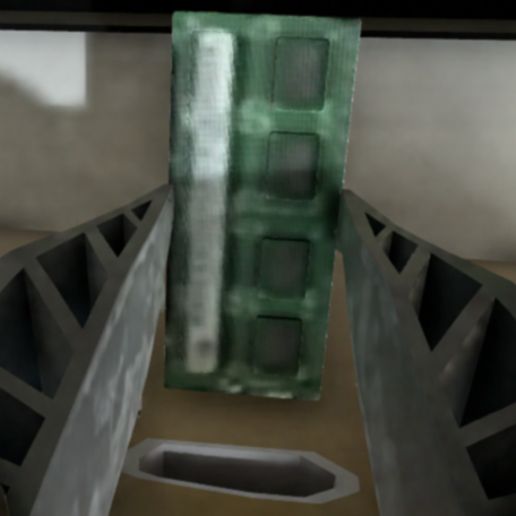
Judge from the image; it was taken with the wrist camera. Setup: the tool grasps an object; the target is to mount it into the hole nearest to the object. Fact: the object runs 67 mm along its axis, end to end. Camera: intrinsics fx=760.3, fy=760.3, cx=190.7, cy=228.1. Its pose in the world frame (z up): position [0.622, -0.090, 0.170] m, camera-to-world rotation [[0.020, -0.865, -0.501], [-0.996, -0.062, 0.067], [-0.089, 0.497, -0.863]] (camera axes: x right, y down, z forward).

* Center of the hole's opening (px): [236, 469]
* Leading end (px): [241, 393]
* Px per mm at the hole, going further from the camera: 4.5
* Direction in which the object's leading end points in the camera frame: [-0.03, 0.93, 0.36]
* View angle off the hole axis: 42.6°
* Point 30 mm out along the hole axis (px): [246, 331]
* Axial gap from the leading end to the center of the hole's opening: 6 mm
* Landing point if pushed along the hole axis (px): [239, 419]
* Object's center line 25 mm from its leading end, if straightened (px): [249, 279]
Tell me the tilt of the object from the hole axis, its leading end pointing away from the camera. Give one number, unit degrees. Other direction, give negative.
-9.2
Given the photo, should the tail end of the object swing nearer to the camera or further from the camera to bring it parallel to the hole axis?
Nearer
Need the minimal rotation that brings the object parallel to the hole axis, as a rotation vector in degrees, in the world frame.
[0, -9, 0]
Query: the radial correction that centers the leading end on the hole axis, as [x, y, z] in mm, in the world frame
[0.0, 0.1, 12.2]
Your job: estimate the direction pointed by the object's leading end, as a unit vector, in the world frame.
[-0.99, 0.00, 0.16]
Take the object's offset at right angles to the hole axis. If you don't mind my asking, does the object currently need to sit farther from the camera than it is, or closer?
closer
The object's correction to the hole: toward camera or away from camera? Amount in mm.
Toward camera, 12 mm.
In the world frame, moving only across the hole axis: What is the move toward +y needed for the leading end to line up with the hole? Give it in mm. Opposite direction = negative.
0
